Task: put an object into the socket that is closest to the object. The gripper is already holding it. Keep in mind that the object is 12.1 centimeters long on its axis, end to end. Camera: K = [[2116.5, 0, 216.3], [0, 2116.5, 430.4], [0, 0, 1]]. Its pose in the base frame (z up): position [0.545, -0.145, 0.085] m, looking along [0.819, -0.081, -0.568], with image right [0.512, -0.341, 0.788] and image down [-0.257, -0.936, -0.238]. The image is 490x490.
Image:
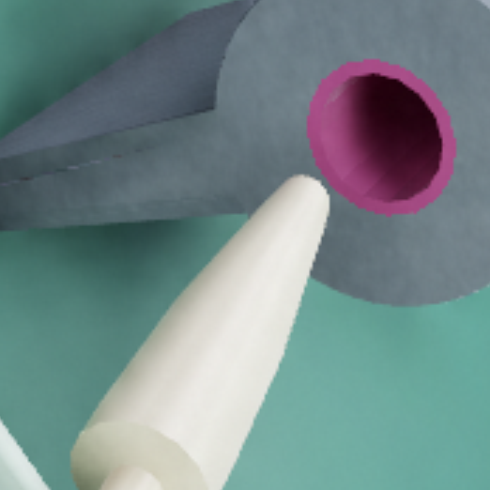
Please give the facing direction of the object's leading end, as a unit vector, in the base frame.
[0.93, 0.38, -0.03]
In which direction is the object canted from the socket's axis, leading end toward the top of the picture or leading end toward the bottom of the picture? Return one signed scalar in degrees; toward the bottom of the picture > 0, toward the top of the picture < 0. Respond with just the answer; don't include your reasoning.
-8
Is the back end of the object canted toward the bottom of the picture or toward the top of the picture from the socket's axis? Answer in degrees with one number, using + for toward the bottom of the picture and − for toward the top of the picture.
8
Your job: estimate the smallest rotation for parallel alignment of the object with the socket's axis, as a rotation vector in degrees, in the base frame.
[0, -1, -10]
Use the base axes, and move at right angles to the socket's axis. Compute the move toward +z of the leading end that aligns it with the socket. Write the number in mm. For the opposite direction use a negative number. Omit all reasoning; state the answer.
0.3
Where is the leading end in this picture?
(305, 198)
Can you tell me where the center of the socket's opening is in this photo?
(380, 138)
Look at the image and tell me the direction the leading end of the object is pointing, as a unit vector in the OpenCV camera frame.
[0.32, -0.59, 0.74]
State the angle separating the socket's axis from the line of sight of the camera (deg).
30°
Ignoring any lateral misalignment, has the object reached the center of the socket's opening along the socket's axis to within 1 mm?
No
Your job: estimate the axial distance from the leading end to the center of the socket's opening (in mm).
9.5 mm
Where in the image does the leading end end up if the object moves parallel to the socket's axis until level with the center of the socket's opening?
(373, 136)
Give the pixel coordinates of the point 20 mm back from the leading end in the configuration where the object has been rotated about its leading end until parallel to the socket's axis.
(127, 361)
